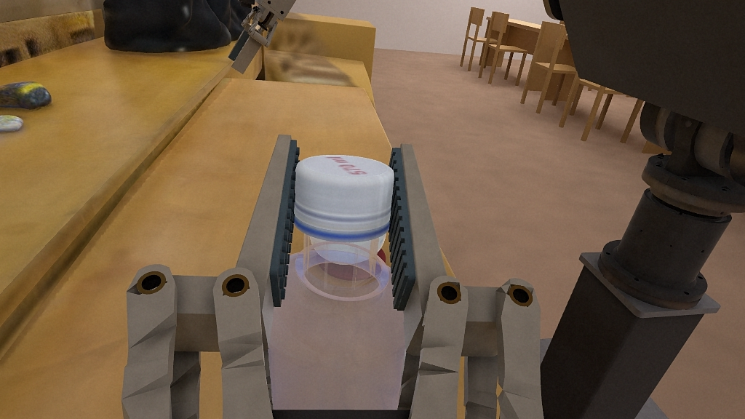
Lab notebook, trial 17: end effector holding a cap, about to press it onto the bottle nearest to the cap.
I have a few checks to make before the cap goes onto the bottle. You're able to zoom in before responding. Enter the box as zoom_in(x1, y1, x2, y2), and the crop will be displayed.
zoom_in(270, 140, 420, 290)
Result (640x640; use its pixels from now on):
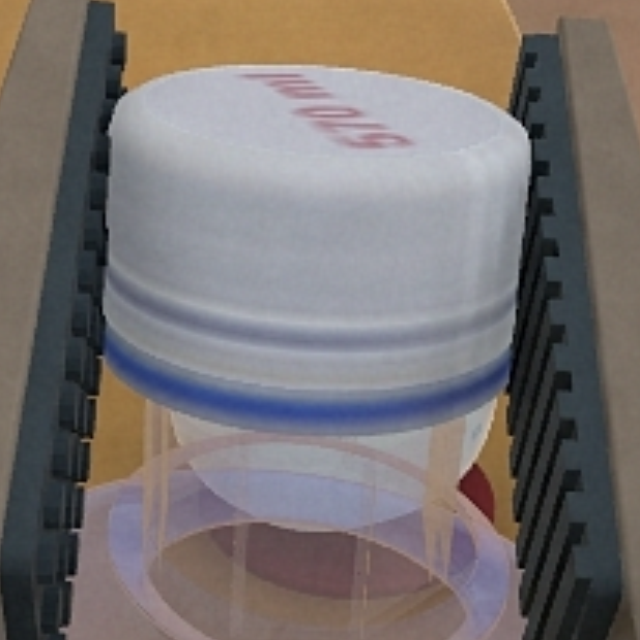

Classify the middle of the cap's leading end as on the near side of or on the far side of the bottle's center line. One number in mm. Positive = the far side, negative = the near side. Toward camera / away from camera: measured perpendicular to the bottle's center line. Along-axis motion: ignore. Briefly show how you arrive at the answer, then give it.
Leading end at [308, 352], bottle at [304, 378]
Gap along the axis ≈ 3.9 mm
Pushed straight on, it lands at [305, 391]
Its miss has a component of 12.9 px to the near side
Scale that way ≈ 6.36 px/mm
Offset = 12.9 / 6.36 = 2.0 mm
=> -2.0

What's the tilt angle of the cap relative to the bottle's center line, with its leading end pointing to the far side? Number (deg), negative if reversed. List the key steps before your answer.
Leading end at [308, 352]
20 mm back along its center line: [323, 118]
If it were straight, that would be at [322, 132]
The difference has a component of 16.9 px to the far side
At about 5.2 px/mm, that's 16.9 / 5.2 = 3.2 mm
Its top leans asin(3.2 / 20) = 9° that way, so its leading end points to the near side
=> -9

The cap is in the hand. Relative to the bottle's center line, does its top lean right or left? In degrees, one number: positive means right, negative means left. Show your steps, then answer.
Leading end at [308, 352]
20 mm back along its center line: [323, 118]
If it were straight, that would be at [322, 132]
The difference has a component of 0.4 px right
At about 12.87 px/mm, that's 0.4 / 12.87 = 0.0 mm
Its top leans asin(0.0 / 20) = 0° that way
=> 0
